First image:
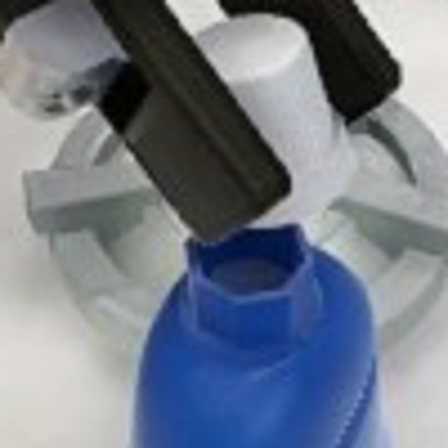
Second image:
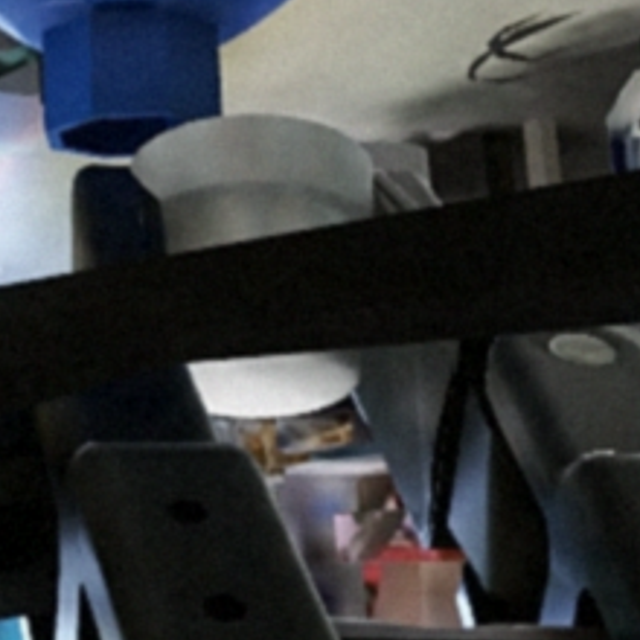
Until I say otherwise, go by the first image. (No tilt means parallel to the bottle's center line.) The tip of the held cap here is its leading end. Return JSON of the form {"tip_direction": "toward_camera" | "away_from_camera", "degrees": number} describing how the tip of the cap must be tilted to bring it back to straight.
{"tip_direction": "away_from_camera", "degrees": 8}
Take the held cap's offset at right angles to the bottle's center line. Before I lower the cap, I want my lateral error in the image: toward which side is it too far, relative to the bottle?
The right.
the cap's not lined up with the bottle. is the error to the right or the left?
to the right
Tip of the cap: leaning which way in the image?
Right
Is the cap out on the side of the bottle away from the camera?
Yes
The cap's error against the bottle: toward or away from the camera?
Away
